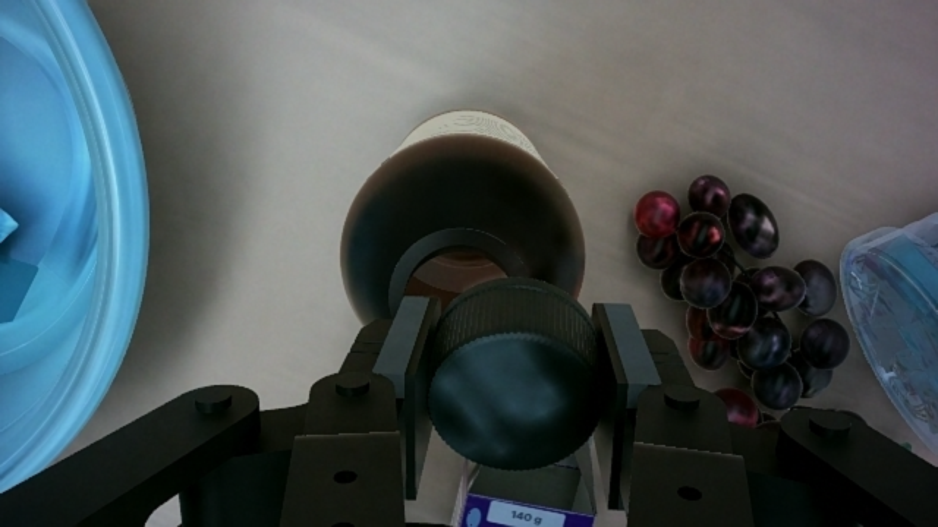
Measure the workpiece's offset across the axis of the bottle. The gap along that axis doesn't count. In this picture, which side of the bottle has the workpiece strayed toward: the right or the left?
It has strayed toward the right.

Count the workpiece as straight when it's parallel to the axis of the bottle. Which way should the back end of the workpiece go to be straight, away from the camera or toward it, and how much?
Toward the camera, 13 degrees.

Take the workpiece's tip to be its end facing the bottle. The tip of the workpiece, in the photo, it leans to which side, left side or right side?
right

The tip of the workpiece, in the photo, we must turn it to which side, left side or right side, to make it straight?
left

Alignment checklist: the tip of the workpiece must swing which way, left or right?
left

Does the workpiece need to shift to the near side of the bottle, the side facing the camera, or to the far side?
near

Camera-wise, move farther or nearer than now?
Nearer
